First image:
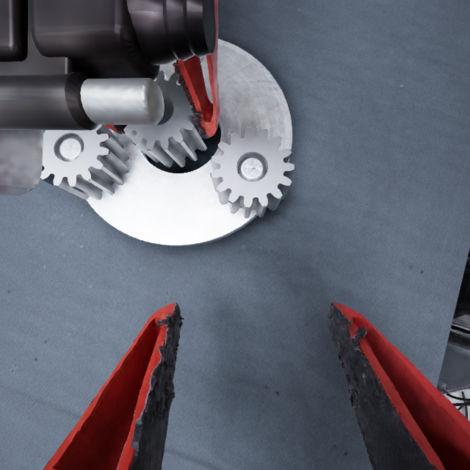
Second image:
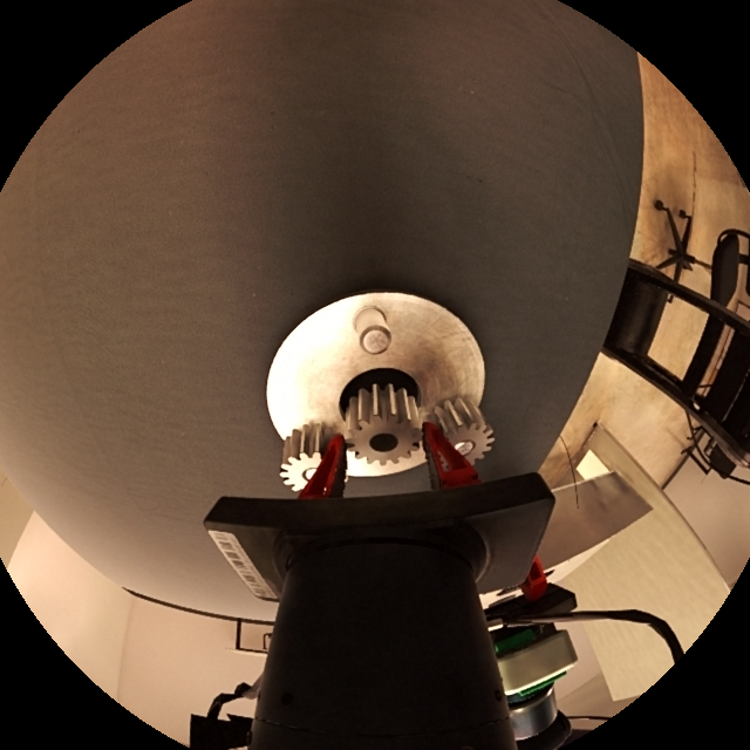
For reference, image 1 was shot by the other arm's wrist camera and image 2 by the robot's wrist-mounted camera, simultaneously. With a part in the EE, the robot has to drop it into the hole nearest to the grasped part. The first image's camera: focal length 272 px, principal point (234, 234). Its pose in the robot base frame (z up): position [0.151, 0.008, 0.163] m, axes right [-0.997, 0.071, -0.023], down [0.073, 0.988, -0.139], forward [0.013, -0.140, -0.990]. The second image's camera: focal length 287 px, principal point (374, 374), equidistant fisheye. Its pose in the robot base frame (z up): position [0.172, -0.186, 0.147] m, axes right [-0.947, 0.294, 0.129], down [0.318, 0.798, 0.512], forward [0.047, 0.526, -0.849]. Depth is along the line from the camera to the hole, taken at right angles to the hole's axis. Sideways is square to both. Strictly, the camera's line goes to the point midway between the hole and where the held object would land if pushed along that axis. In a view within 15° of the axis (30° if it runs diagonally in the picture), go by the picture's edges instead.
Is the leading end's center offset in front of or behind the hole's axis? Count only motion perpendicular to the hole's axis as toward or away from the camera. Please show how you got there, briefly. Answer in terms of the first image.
The first image: leading end at (176, 133), hole at (179, 133)
The second image: leading end at (381, 411), hole at (381, 404)
Let g be the gap along the axis, d the offset away from the first image's camera, and s the offset to the right in the first image
s ≈ -1.5 mm
In the first image it looks 0.5 mm out along the axis: 0.51 g + 0.86 d + 0.01 s = 0.5
In the second image it looks 4.2 mm out along the axis: 0.61 g - 0.71 d - 0.34 s = 4.2
Solving: g = 4.0 mm, d = -1.8 mm
So: in front
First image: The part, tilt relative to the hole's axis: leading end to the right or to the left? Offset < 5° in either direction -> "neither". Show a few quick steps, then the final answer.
Leading end at (176, 133)
10 mm back along its center line: (170, 125)
If it were straight, that would be at (172, 124)
The difference has a component of 2.3 px to the left
At about 1.79 px/mm, that's 2.3 / 1.79 = 1.3 mm
Its tail end leans asin(1.3 / 10) = 7° that way, so its leading end points to the right
So: right
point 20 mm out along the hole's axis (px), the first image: (171, 114)
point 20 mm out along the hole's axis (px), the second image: (386, 425)
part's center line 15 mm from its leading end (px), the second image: (382, 428)
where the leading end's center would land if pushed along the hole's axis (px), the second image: (380, 407)
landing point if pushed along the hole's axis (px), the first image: (178, 136)
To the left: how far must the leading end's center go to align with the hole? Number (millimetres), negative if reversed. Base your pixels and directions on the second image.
-0.5
